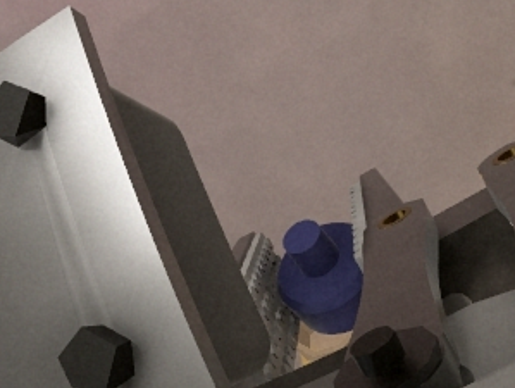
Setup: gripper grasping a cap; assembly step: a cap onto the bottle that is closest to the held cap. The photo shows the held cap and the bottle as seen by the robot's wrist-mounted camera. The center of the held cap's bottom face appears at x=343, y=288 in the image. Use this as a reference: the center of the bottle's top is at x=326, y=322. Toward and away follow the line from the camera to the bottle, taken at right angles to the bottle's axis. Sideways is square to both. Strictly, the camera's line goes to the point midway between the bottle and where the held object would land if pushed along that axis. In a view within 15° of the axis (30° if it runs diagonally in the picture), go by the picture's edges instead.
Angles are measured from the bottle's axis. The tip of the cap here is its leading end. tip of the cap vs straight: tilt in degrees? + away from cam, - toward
+4°
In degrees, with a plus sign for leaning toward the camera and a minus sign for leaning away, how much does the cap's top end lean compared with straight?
+4°
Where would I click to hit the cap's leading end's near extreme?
x=369, y=320
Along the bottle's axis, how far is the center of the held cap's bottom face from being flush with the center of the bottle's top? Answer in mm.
8.5 mm
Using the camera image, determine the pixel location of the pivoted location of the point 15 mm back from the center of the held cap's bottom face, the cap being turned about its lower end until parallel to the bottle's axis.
x=314, y=250
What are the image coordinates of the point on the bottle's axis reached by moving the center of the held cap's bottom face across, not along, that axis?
x=311, y=303
